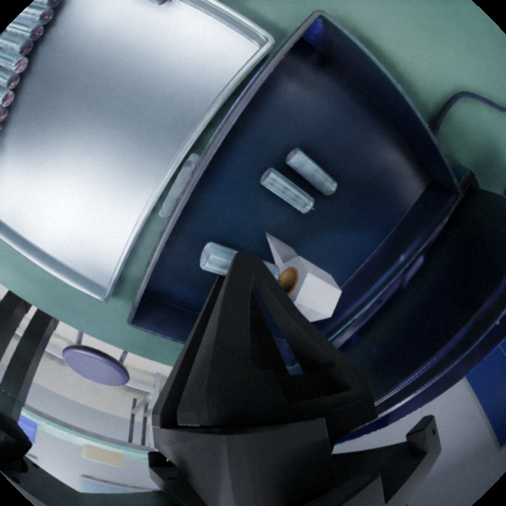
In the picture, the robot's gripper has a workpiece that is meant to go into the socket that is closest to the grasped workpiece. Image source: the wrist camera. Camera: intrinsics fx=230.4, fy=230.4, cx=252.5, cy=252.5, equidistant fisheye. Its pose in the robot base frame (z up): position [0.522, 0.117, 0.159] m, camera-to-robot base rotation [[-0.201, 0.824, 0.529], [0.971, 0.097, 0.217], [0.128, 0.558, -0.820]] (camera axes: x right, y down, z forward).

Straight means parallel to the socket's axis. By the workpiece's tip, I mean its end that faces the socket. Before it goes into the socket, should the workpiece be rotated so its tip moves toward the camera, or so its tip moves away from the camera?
It should be rotated so its tip moves toward the camera.

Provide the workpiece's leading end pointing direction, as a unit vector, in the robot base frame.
[0.34, 0.93, -0.13]

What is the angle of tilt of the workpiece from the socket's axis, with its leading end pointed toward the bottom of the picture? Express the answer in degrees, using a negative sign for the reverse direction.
-7.3

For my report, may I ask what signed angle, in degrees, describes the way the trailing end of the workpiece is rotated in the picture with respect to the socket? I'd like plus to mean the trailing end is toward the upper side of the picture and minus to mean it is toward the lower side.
-7.3°

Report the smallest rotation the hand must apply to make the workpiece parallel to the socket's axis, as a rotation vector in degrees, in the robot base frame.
[7, -3, -4]

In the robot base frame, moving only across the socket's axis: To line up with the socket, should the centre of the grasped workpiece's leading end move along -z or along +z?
+z

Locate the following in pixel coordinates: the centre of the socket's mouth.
(286, 281)

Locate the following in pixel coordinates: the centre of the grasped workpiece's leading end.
(278, 278)

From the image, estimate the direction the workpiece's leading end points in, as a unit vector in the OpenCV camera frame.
[0.82, 0.30, 0.48]

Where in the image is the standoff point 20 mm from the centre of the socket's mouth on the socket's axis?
(258, 267)

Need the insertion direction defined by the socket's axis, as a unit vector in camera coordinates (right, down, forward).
[0.80, 0.43, 0.42]

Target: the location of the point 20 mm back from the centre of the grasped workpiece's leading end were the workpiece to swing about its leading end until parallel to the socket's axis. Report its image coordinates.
(249, 264)

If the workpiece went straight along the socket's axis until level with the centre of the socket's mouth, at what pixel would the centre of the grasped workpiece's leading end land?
(284, 281)

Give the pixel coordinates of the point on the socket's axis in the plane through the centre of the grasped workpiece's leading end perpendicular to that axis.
(280, 278)
